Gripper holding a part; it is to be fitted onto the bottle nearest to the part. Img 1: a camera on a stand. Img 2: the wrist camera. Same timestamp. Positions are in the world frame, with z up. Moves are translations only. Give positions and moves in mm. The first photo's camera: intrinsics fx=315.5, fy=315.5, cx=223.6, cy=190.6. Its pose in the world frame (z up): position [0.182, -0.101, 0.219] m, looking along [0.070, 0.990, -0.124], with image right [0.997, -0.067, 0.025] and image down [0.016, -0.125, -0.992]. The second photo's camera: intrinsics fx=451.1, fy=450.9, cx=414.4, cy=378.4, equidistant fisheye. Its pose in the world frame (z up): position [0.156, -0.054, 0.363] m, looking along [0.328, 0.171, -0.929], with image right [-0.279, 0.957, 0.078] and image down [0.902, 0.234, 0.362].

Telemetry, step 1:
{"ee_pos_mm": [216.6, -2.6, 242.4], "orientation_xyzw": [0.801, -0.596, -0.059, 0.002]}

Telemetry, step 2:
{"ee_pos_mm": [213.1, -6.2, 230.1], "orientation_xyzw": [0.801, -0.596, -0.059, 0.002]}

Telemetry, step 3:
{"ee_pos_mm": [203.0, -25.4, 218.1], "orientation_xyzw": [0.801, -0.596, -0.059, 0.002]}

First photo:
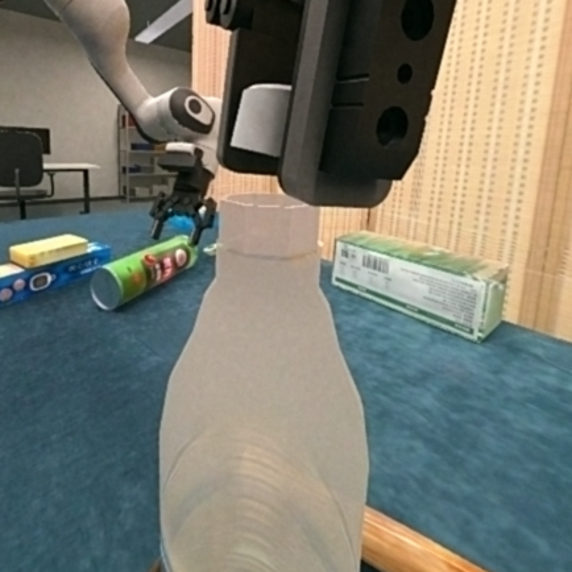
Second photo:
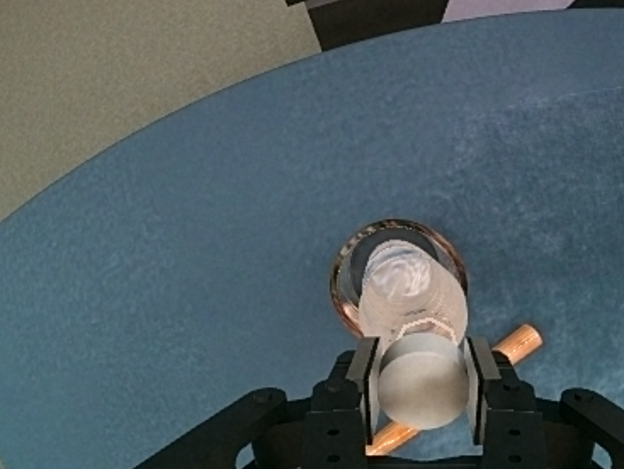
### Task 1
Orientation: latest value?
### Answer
[0.801, -0.596, -0.059, 0.002]

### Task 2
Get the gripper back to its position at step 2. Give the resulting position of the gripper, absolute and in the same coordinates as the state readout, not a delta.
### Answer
[213.1, -6.2, 230.1]
